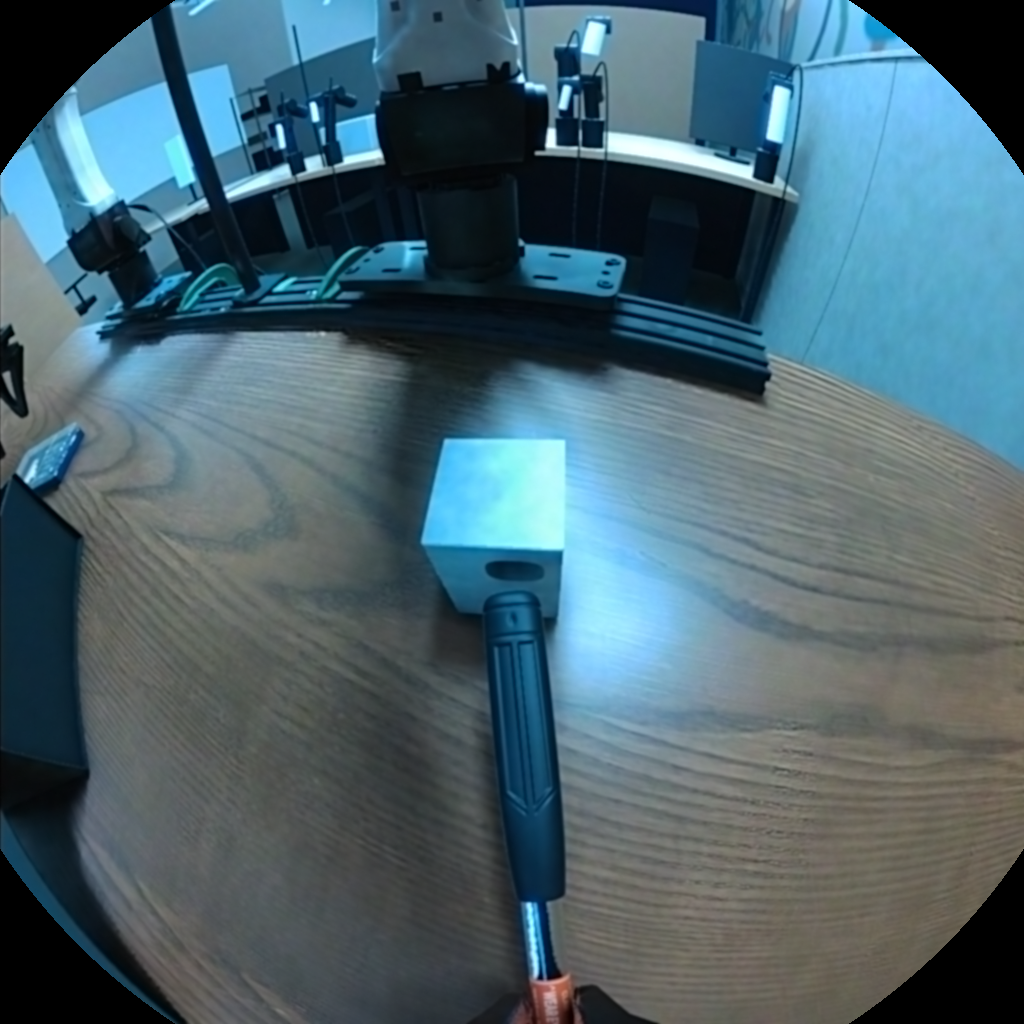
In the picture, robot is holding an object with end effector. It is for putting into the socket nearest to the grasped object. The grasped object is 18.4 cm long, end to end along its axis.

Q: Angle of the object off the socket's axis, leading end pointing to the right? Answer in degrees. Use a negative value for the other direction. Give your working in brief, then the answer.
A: Leading end at (510, 594)
50 mm back along its center line: (529, 779)
If it were straight, that would be at (493, 779)
The difference has a component of 35.1 px to the right
At about 4.15 px/mm, that's 35.1 / 4.15 = 8.5 mm
Its rear end leans asin(8.5 / 50) = 10° that way, so its leading end points to the left
=> -10

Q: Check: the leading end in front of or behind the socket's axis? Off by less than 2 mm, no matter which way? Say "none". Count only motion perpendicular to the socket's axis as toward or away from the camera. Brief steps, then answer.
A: Leading end at (510, 594), socket at (514, 571)
Gap along the axis ≈ 12.2 mm
Pushed straight in, it lands at (514, 555)
Its miss has a component of 16.3 px toward the viewer
Scale that way ≈ 1.44 px/mm
Offset = 16.3 / 1.44 = 11.3 mm
=> in front

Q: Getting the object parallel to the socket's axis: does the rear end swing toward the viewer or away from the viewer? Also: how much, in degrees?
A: away, 1°

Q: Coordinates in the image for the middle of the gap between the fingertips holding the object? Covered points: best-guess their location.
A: (552, 998)

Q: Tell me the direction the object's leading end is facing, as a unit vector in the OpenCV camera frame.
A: [-0.09, -0.83, 0.55]

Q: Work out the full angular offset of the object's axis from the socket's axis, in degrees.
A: 10°
